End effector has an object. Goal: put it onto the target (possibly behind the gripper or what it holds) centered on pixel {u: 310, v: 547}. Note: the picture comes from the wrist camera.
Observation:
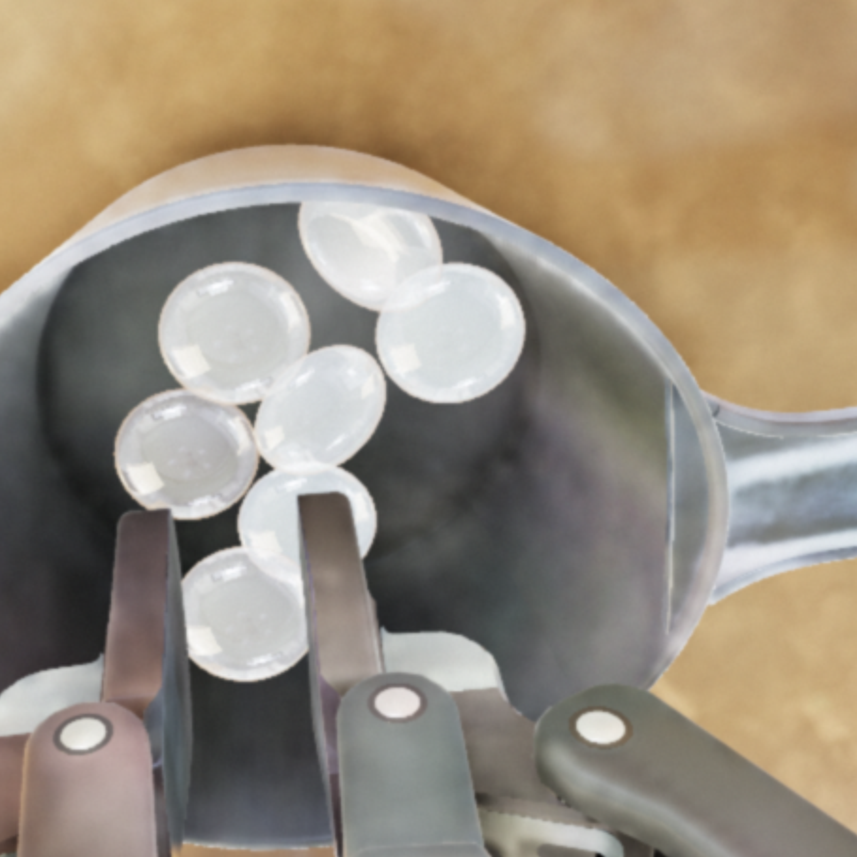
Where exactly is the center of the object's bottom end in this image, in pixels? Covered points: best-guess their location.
(246, 600)
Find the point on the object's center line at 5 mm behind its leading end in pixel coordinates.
(247, 620)
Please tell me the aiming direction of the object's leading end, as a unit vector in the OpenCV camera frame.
[-0.07, -0.43, 0.90]
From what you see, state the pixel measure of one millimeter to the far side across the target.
6.0
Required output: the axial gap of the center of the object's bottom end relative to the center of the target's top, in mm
6.5 mm
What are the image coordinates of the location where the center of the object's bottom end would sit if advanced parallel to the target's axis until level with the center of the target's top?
(244, 572)
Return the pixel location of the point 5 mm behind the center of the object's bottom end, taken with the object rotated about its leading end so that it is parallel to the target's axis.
(247, 624)
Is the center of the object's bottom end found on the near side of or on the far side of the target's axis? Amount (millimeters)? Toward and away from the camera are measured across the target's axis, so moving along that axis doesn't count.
far side, 3.2 mm
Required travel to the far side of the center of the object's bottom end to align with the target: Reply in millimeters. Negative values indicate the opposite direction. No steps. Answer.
-3.2
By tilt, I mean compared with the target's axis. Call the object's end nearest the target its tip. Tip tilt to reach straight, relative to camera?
7° toward the camera.
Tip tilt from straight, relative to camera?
7° away from the camera.
